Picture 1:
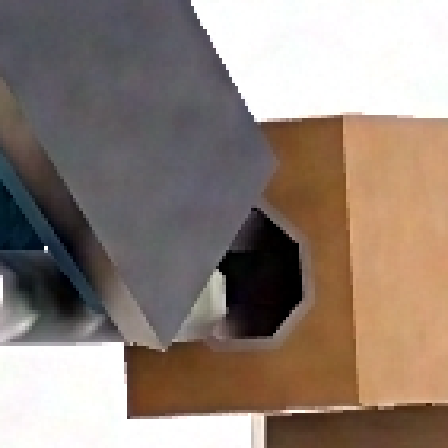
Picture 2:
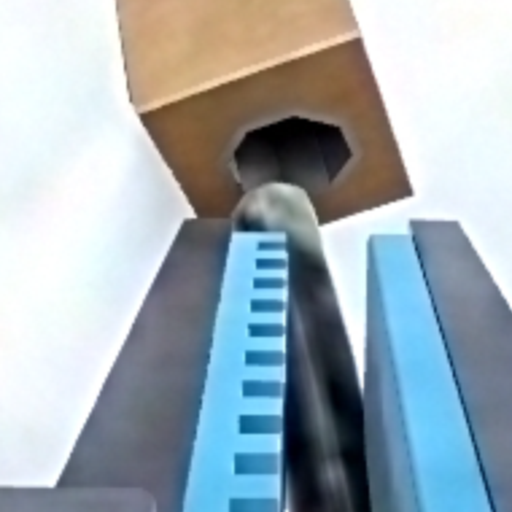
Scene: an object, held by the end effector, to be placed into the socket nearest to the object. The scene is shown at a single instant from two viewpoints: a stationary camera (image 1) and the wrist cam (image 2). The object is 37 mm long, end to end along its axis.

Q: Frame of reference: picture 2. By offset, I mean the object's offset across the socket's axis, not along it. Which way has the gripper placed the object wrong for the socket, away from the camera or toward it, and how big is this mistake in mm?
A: Away from the camera, 2 mm.
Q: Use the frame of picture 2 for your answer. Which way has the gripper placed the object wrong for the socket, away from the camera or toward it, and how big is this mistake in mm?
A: Away from the camera, 2 mm.
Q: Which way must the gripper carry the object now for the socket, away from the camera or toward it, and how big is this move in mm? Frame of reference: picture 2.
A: Toward the camera, 2 mm.
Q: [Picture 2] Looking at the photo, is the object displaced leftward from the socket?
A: Yes
